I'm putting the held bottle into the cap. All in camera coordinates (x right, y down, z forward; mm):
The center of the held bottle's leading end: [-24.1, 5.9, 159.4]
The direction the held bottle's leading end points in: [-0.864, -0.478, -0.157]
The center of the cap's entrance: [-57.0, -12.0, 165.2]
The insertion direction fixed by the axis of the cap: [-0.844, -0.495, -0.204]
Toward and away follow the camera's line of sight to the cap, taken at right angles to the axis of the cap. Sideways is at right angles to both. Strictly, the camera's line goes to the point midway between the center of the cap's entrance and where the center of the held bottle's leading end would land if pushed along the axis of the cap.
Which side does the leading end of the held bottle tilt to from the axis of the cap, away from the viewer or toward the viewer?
away

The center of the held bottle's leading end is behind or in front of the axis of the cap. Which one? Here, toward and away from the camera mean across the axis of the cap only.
in front

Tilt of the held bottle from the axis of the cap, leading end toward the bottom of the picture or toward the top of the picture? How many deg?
down, 1°
